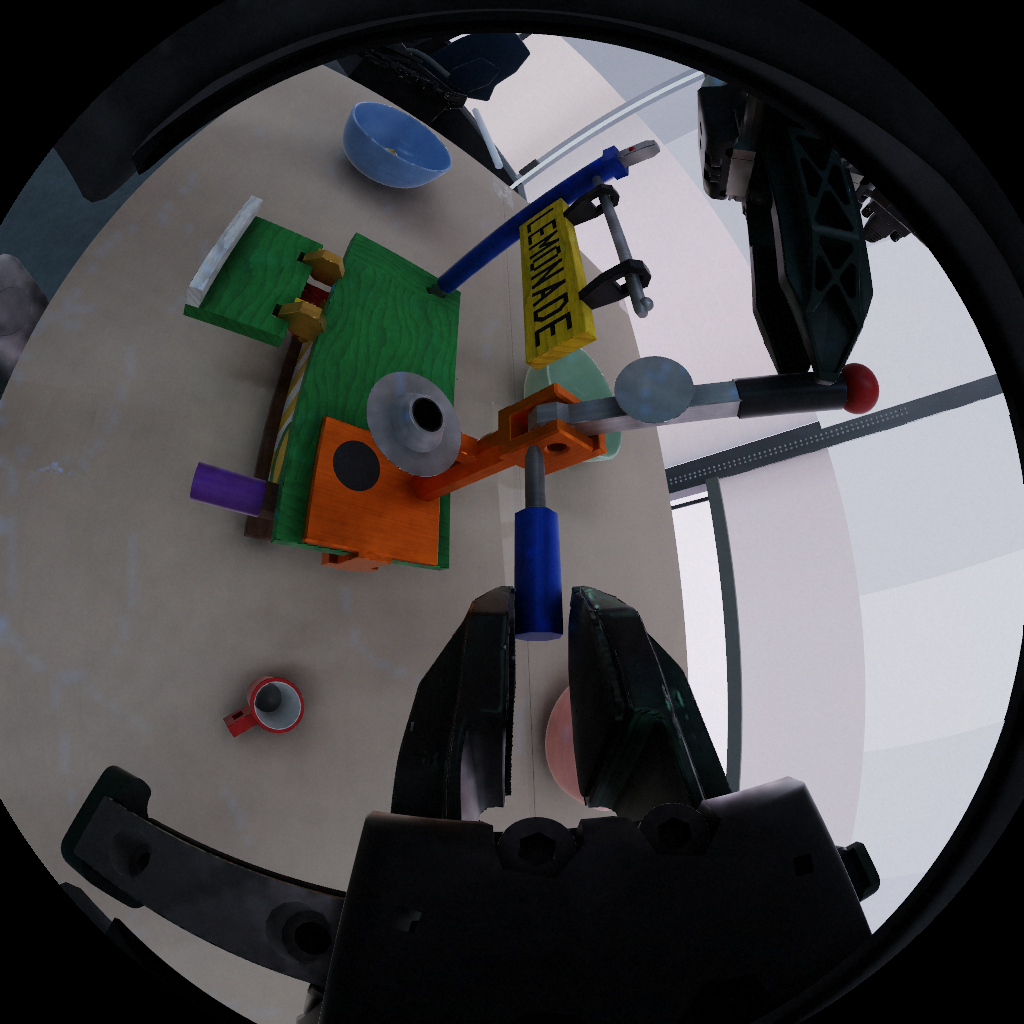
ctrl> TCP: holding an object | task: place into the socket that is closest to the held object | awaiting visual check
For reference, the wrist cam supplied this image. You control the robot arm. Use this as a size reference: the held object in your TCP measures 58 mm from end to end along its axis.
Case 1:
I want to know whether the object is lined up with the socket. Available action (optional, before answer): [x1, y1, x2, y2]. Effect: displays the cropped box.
[450, 400, 610, 560]
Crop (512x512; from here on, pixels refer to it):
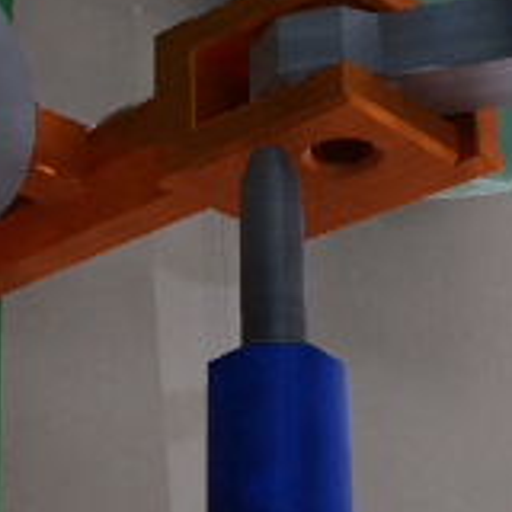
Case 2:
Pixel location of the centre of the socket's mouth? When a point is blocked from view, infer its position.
(342, 156)
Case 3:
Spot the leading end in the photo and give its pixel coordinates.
(268, 154)
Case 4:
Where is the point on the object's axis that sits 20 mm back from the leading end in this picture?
(274, 331)
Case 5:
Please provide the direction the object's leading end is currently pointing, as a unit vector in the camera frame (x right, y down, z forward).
[0.01, -0.88, 0.48]
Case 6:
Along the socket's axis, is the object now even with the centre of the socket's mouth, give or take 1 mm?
yes
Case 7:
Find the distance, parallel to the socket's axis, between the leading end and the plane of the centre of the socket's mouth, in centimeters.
0.09 cm
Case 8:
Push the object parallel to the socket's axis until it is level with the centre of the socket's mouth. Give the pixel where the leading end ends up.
(268, 145)
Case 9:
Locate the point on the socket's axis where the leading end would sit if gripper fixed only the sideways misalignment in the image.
(343, 164)
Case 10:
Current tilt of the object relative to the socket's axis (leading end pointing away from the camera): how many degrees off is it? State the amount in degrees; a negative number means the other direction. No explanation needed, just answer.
12
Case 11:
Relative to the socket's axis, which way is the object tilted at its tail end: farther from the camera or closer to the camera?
closer
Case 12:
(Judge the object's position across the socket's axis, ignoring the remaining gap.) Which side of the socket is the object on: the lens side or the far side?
the lens side
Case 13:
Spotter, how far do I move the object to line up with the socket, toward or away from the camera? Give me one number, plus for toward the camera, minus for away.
-3.1 mm
